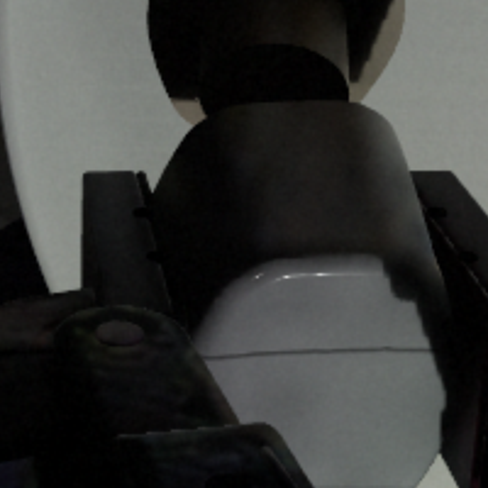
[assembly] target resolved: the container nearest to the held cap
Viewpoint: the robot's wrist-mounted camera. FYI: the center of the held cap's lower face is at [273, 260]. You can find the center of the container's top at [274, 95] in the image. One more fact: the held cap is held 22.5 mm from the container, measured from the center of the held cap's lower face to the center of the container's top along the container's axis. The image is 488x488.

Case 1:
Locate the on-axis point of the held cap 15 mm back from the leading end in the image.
[298, 361]

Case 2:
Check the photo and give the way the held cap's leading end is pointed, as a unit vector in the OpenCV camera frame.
[-0.03, -0.62, 0.78]

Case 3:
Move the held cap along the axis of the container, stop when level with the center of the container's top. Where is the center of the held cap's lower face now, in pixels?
[275, 110]

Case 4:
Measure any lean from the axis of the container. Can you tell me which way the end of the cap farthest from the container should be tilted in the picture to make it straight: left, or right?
Left

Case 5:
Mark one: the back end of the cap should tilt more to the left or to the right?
left

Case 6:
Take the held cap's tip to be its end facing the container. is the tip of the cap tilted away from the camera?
yes

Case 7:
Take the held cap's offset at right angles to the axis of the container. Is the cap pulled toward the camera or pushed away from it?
pushed

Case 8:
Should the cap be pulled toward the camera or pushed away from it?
pulled

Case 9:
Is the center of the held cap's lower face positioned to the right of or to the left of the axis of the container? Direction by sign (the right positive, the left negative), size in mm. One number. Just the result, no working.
0.1
